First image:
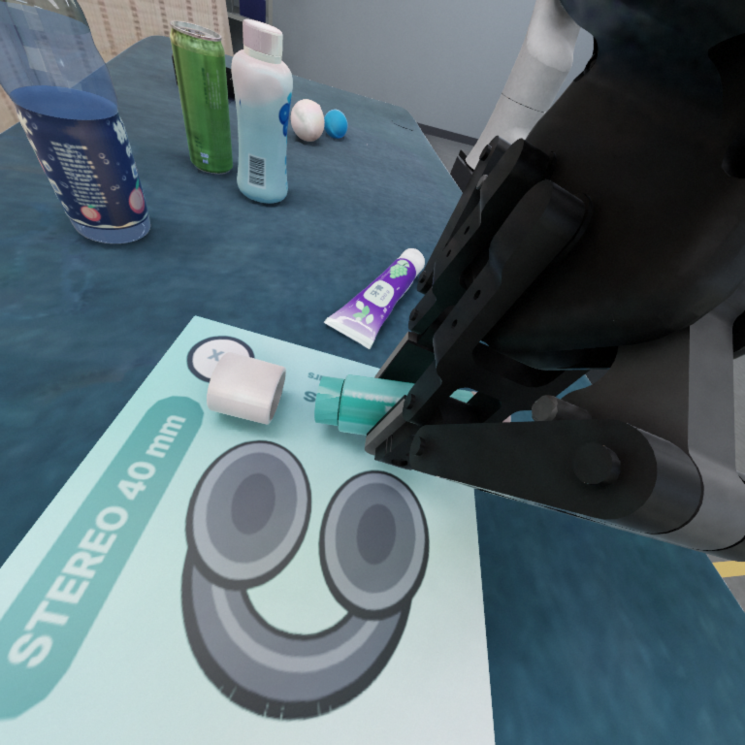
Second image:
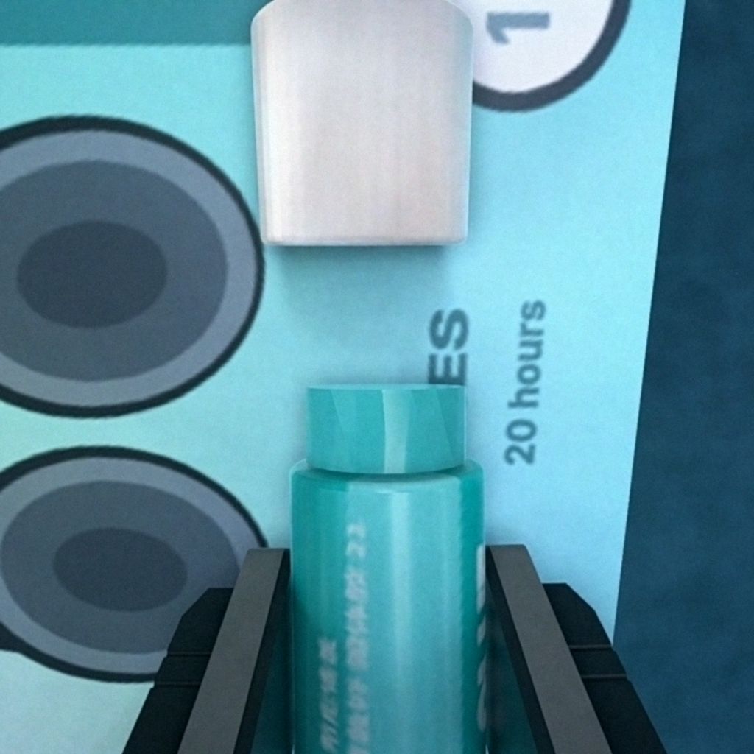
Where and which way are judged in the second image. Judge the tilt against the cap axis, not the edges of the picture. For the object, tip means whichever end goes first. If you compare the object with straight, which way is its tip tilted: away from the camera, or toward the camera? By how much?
Away from the camera, 12 degrees
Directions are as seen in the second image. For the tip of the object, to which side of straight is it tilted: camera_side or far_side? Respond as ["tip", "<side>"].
["tip", "far_side"]
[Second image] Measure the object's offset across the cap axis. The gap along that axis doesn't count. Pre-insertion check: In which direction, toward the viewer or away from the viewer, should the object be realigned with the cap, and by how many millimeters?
Away from the viewer, 1.9 mm
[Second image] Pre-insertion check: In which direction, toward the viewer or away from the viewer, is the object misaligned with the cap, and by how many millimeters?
Toward the viewer, 1.9 mm
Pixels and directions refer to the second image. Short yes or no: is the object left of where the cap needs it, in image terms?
No
